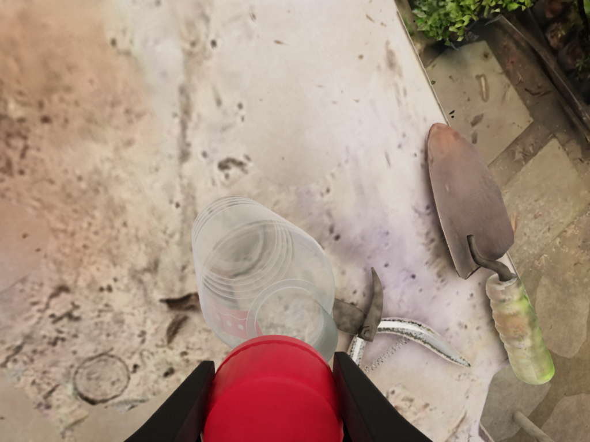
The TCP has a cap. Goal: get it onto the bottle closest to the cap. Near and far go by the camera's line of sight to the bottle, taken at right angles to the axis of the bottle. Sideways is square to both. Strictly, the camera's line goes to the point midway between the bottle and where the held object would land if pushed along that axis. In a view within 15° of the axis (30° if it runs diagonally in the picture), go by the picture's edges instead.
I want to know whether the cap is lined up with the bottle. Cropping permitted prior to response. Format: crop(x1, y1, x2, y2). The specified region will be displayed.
crop(100, 182, 360, 442)
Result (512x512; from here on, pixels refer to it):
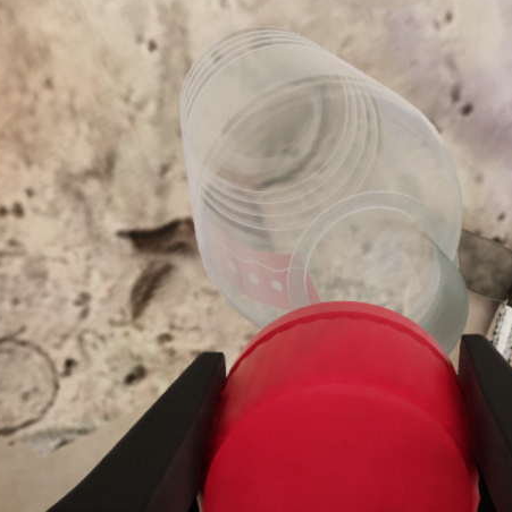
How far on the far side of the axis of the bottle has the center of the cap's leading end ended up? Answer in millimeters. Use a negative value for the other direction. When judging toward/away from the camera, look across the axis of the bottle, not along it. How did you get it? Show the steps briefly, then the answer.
Leading end at [342, 414], bottle at [399, 314]
Gap along the axis ≈ 28.7 mm
Pushed straight on, it lands at [305, 319]
Its miss has a component of 43.0 px to the near side
Scale that way ≈ 5.43 px/mm
Offset = 43.0 / 5.43 = 7.9 mm
=> -7.9
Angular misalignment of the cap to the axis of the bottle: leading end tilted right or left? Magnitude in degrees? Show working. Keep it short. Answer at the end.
Leading end at [342, 414]
10 mm back along its center line: [340, 462]
If it were straight, that would be at [361, 460]
The difference has a component of 19.5 px left
At about 8.68 px/mm, that's 19.5 / 8.68 = 2.2 mm
Its tail end leans asin(2.2 / 10) = 13° that way, so its leading end points right
=> right, 13°
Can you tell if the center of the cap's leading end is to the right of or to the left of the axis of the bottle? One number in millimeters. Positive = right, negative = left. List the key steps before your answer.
Leading end at [342, 414], bottle at [399, 314]
Gap along the axis ≈ 28.7 mm
Pushed straight on, it lands at [305, 319]
Its miss has a component of 86.0 px left
Scale that way ≈ 6.1 px/mm
Offset = 86.0 / 6.1 = 14.1 mm
=> -14.1
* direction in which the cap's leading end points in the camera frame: [-0.02, -0.17, 0.98]
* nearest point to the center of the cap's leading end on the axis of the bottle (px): [459, 404]
